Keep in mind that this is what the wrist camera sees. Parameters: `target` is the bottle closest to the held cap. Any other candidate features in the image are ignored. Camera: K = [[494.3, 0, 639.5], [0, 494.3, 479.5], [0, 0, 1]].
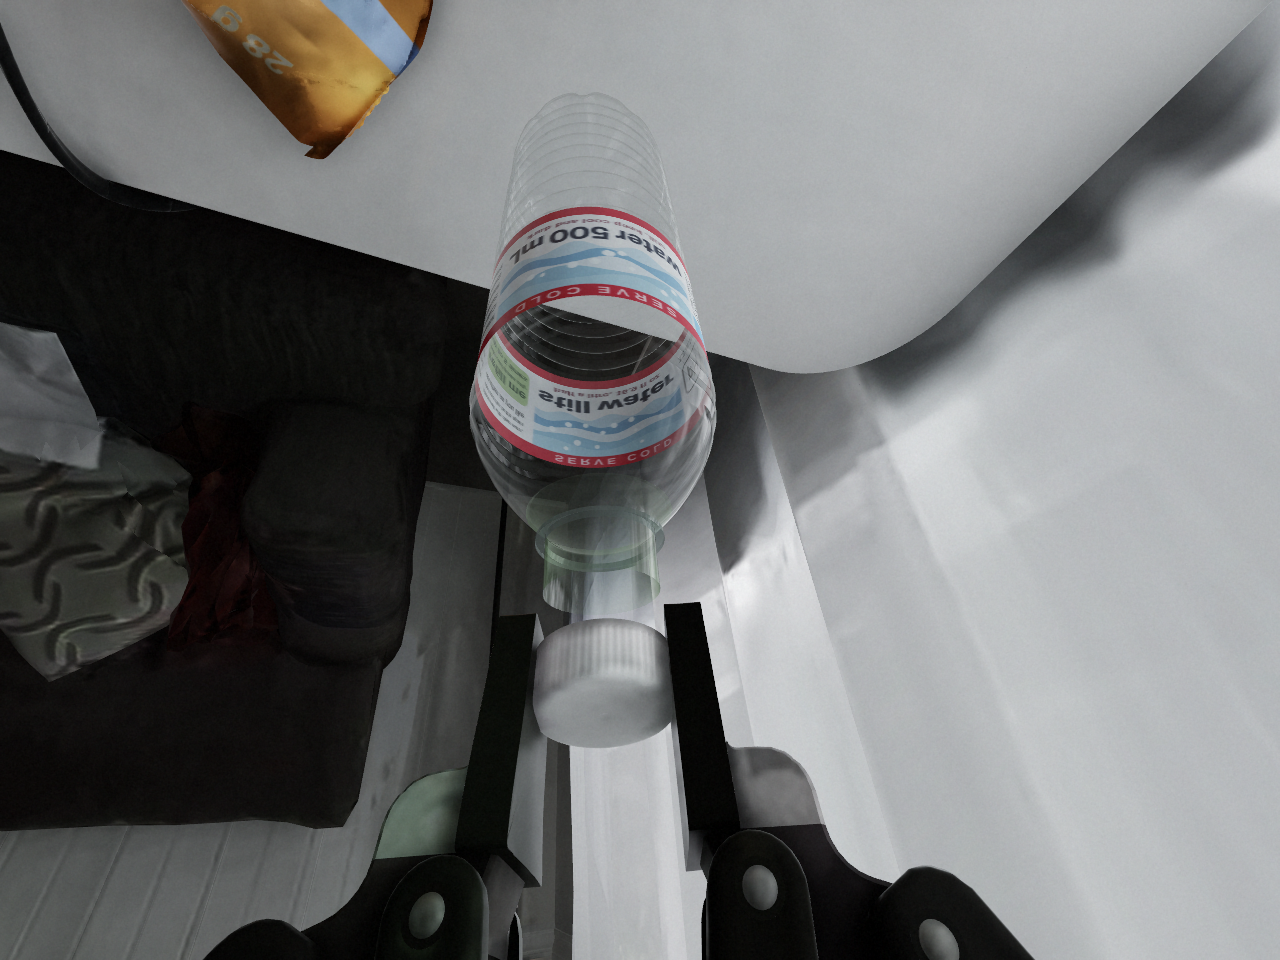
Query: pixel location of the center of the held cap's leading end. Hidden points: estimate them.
(604, 660)
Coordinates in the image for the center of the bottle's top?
(600, 545)
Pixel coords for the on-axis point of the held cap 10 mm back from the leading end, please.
(604, 710)
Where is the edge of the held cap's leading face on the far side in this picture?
(605, 696)
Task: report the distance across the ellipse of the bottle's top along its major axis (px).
130
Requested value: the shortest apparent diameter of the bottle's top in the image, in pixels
61
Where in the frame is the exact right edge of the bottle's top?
(665, 542)
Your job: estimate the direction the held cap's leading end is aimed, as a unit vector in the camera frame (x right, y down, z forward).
[-0.07, -0.62, 0.78]
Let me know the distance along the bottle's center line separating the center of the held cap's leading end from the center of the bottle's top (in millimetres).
23
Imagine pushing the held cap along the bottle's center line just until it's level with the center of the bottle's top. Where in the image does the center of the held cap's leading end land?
(600, 554)
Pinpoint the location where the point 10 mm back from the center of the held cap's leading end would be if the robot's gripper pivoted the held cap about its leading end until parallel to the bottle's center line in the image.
(606, 716)
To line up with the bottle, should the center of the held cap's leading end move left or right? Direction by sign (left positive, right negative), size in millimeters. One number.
0
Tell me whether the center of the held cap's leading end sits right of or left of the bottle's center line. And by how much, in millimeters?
0 mm
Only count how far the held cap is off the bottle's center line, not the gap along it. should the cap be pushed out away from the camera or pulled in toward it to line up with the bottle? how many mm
pulled in toward the camera, 4 mm
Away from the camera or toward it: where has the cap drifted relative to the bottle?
Away from it
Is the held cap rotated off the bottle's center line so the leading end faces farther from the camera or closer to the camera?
Farther
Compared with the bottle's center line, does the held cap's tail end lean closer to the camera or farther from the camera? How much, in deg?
16 deg closer
